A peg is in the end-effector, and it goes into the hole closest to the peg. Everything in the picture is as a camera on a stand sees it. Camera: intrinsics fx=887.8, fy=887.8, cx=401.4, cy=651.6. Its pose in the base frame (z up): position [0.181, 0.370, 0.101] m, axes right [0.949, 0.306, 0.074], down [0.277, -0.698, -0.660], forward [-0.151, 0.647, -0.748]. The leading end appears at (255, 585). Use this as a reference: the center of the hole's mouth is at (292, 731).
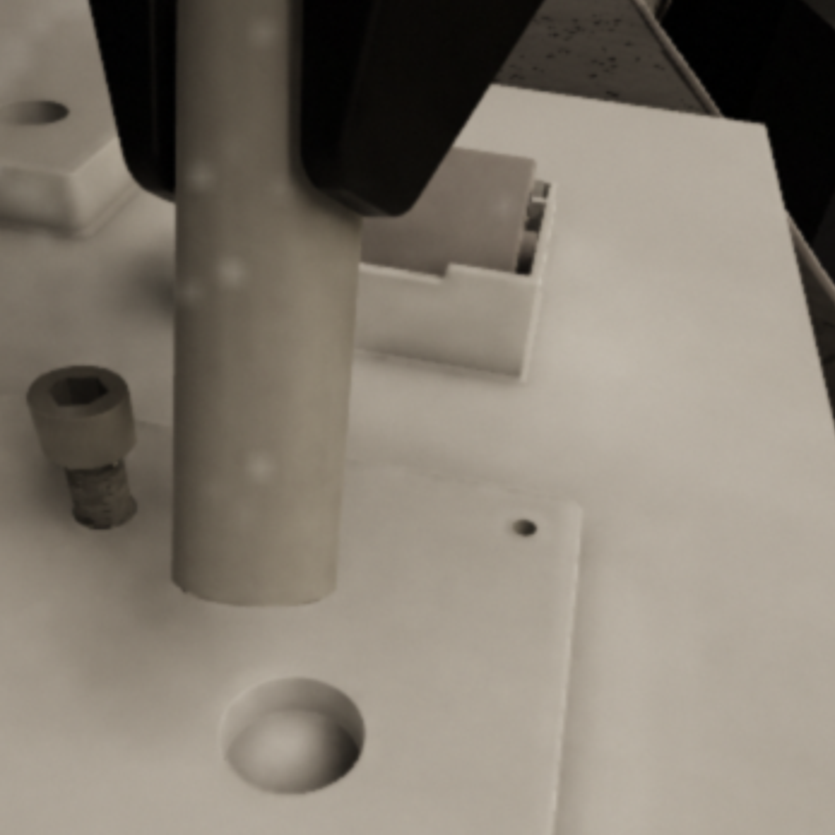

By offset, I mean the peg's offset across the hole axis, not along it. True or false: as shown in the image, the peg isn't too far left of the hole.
False
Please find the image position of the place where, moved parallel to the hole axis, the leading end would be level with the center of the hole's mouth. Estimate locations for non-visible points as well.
(265, 730)
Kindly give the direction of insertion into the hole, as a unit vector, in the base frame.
[0.00, 0.00, -1.00]
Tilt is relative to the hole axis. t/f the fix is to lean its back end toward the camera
true
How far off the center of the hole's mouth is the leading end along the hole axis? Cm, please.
2.42 cm
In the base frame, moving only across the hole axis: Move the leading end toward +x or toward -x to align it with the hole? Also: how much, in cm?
0.31 cm +x
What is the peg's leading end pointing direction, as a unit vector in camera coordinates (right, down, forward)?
[-0.09, 0.94, 0.32]
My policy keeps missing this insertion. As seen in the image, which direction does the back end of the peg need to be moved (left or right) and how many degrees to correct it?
Left, 5.3 degrees
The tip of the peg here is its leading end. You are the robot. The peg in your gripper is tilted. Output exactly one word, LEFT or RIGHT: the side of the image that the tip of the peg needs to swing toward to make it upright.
RIGHT
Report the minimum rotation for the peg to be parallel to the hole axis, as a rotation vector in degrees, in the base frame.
[29, 7, 0]
